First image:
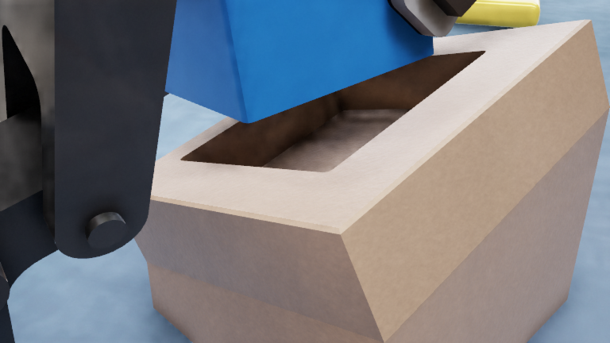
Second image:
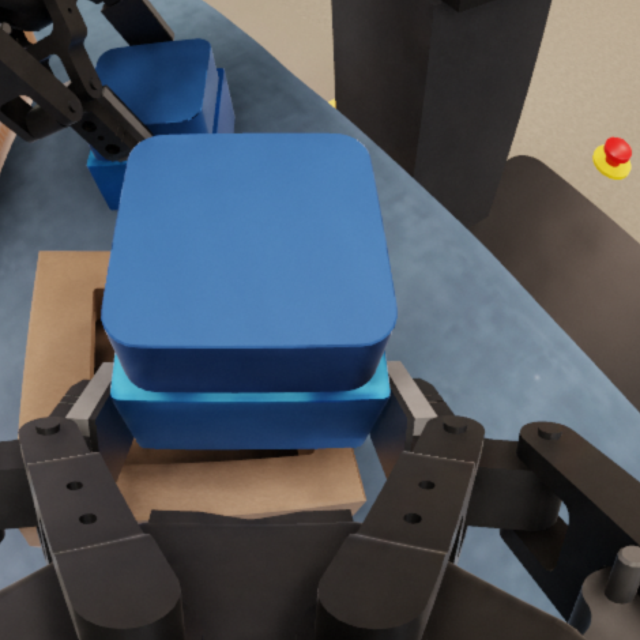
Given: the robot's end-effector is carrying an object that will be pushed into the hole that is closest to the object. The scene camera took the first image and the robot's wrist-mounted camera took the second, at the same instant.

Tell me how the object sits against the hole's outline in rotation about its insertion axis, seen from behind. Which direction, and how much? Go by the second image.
Clockwise, 7.6 degrees
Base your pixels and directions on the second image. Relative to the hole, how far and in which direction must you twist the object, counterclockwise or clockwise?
Twist it 7.6° counterclockwise.
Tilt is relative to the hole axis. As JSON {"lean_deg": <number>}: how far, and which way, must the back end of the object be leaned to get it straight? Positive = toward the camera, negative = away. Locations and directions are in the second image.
{"lean_deg": -10.4}
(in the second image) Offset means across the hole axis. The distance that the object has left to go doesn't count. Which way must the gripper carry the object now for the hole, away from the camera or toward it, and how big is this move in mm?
Toward the camera, 2 mm.
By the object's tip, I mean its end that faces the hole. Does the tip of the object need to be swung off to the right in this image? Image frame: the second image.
No.
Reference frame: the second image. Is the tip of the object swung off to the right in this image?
Yes.
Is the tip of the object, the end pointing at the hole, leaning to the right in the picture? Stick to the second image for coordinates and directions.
Yes
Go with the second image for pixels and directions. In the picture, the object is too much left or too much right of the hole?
Too much right
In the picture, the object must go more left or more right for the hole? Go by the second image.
More left
